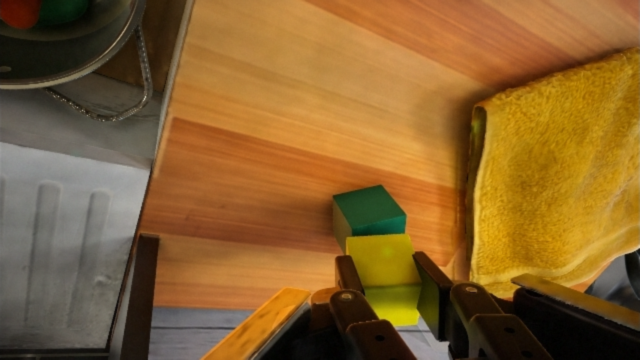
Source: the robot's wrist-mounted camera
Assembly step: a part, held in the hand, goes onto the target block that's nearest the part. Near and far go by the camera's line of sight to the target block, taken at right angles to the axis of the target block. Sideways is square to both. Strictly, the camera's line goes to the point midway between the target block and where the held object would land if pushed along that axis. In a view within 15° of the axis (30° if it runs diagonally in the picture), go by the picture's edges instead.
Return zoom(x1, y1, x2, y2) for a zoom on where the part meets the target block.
zoom(300, 200, 450, 350)
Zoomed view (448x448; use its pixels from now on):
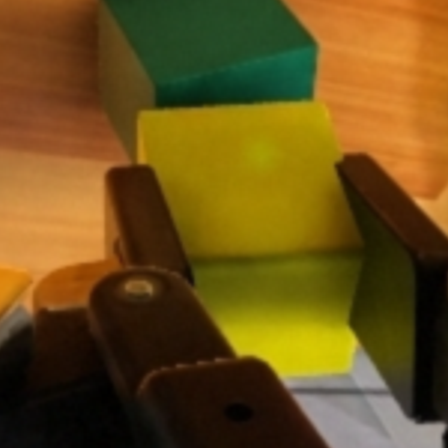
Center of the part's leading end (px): [225, 168]
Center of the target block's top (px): [236, 130]
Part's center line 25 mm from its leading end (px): [256, 296]
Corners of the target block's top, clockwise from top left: [155, 85], [322, 43], [307, 171], [154, 213]
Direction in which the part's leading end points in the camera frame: [-0.05, -0.58, 0.81]
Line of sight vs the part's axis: 49 deg
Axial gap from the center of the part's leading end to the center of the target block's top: 6.2 mm
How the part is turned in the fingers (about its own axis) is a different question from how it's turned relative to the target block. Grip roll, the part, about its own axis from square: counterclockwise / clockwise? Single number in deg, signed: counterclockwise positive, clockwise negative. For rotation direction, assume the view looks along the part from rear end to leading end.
2
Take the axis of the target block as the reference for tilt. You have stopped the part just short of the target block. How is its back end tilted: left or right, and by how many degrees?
Left, 14°
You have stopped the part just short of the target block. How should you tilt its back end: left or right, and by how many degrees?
Right, 14°
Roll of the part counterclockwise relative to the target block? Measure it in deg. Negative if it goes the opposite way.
0
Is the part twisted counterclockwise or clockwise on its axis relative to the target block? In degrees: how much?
0 deg
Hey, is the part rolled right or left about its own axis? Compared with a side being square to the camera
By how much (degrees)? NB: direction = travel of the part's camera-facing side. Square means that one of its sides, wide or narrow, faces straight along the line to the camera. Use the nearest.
Right, 12 deg
